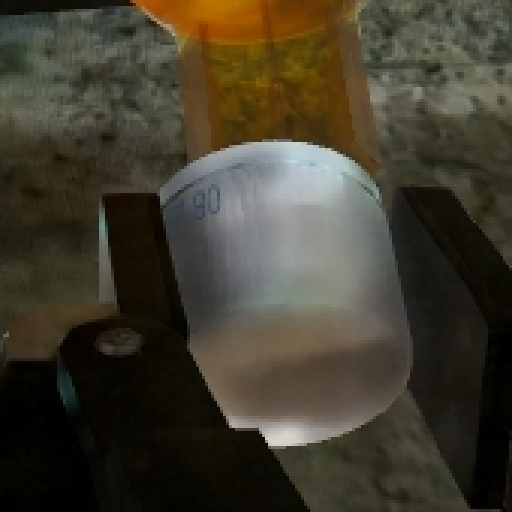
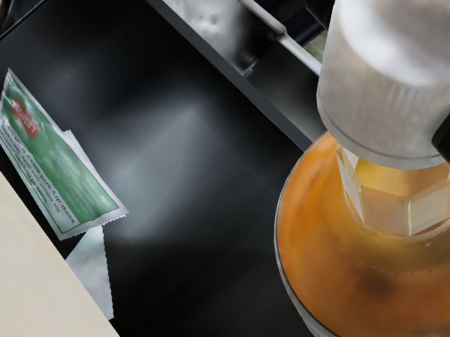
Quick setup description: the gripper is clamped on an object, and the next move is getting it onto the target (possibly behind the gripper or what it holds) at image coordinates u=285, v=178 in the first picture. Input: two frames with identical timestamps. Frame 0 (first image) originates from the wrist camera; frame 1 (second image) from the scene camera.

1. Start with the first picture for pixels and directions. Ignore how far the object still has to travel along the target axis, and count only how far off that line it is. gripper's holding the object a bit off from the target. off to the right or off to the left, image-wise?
to the left
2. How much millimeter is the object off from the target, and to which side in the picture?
4 mm to the left
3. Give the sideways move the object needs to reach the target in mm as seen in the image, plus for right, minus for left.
+4 mm
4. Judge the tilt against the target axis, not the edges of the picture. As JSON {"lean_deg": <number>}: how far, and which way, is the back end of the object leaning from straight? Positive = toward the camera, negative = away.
{"lean_deg": 19}
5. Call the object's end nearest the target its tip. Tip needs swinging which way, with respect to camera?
Toward the camera.
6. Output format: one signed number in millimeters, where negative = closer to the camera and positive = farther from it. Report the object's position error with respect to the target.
-4
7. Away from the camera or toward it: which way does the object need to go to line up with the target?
away
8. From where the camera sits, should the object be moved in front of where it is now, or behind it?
behind
